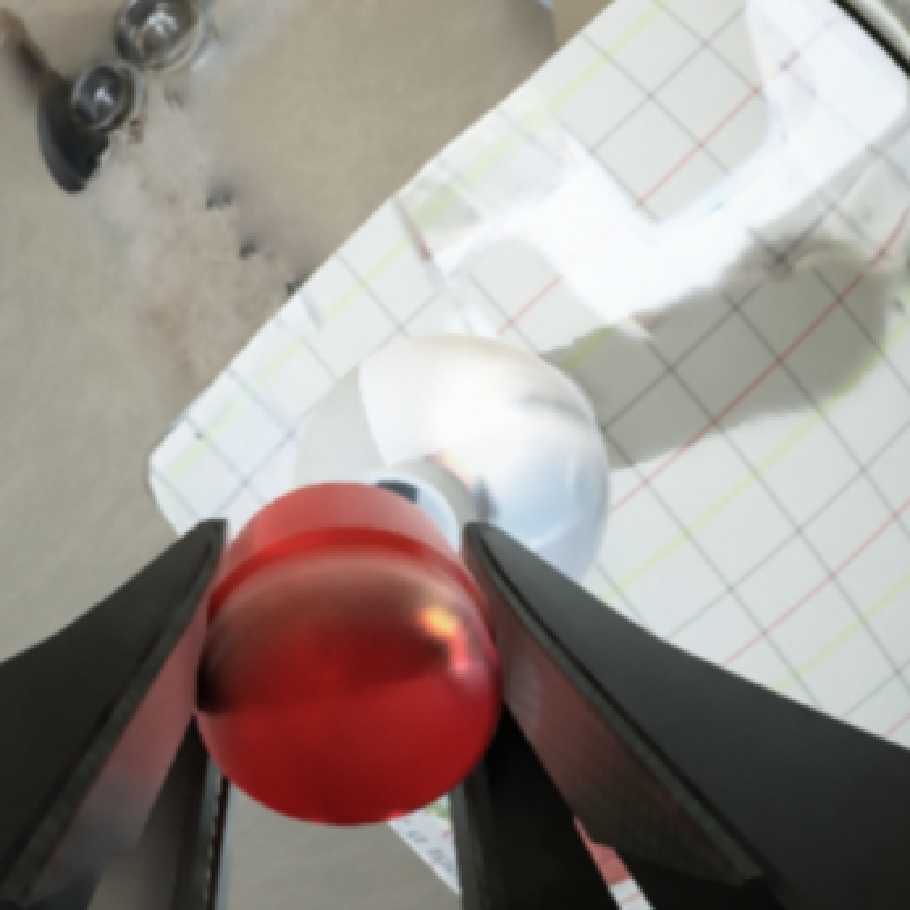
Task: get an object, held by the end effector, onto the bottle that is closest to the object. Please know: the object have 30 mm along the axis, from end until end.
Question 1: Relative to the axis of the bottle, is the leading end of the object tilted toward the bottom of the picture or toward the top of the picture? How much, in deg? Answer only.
Up, 3 deg
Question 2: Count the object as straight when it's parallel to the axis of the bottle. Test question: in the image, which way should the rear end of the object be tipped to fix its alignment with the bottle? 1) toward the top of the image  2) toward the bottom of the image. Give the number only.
1
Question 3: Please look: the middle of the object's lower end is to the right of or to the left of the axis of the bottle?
Right
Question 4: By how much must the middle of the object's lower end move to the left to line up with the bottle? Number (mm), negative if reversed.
3
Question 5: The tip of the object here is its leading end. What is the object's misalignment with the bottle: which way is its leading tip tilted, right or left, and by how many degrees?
Left, 22 degrees
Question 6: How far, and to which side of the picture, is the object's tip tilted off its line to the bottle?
22° to the left
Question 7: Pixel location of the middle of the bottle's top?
(391,538)
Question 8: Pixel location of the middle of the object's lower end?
(340,593)
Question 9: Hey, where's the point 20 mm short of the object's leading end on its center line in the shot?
(347,666)
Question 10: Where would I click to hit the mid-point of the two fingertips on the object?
(341,571)
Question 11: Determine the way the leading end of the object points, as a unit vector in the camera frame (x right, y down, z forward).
[-0.04, 0.01, 1.00]
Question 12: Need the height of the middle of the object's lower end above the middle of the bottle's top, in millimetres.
31 mm
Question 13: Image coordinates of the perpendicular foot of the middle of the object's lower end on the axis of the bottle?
(316,593)
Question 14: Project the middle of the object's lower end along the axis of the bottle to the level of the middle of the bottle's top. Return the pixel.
(409,538)
